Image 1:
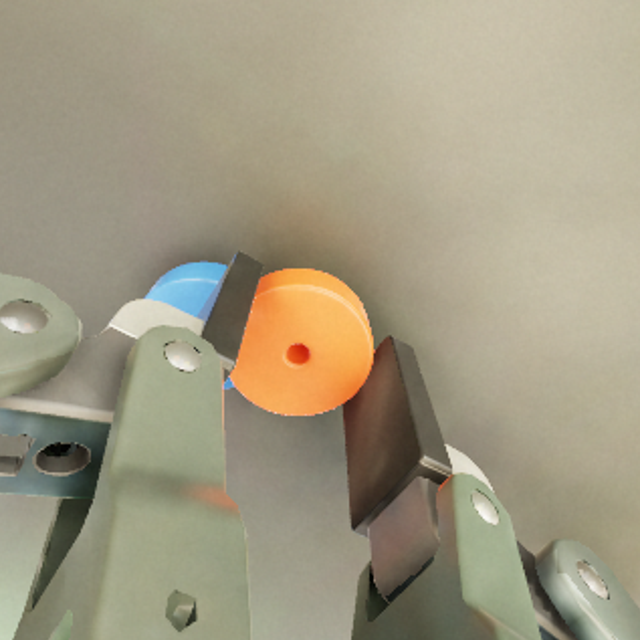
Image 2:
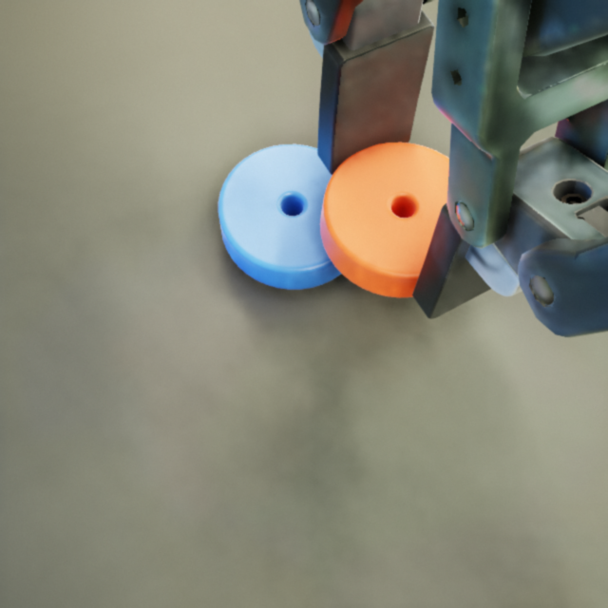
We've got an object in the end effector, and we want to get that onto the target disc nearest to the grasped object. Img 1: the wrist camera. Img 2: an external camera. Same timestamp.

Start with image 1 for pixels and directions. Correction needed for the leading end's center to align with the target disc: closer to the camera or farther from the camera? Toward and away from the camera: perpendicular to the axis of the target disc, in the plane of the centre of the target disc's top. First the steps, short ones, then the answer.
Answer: Image 1: leading end at (298, 332), target disc at (203, 338)
Image 2: leading end at (395, 231), target disc at (292, 204)
Let g be the gap along the axis, d the offset away from image 1's camera, and s the offset to the right in image 1
s ≈ 22.7 mm
In image 1 it looks -9.3 mm out along the axis: 0.62 g + 0.78 d - 0.12 s = -9.3
In image 2 it looks -6.2 mm out along the axis: 0.54 g - 0.6 d - 0.59 s = -6.2
Solving: g = 2.1 mm, d = -10.1 mm
So: Farther
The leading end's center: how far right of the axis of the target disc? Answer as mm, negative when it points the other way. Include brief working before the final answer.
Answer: Leading end at (298, 332), target disc at (203, 338)
Gap along the axis ≈ 2.0 mm
Pushed straight on, it lands at (299, 327)
Its miss has a component of 90.2 px right
Scale that way ≈ 3.98 px/mm
Offset = 90.2 / 3.98 = 22.7 mm
So: 22.7
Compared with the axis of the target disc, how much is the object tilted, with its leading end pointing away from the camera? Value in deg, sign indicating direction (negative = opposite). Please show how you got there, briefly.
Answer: If it were straight, the object would be seen about 35° from end-on
It's seen about 32° from end-on
Its rear end leans 35 - 32 = 3° closer to the camera, so its leading end points farther from the camera
So: 3
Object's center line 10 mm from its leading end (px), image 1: (298, 355)
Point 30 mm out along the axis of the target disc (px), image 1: (165, 430)
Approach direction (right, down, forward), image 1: [0.02, -0.40, 0.91]
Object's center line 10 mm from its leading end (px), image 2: (403, 206)
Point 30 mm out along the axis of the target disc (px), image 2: (291, 123)
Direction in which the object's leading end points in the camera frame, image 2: [-0.06, 0.46, 0.89]
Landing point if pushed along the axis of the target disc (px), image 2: (394, 236)
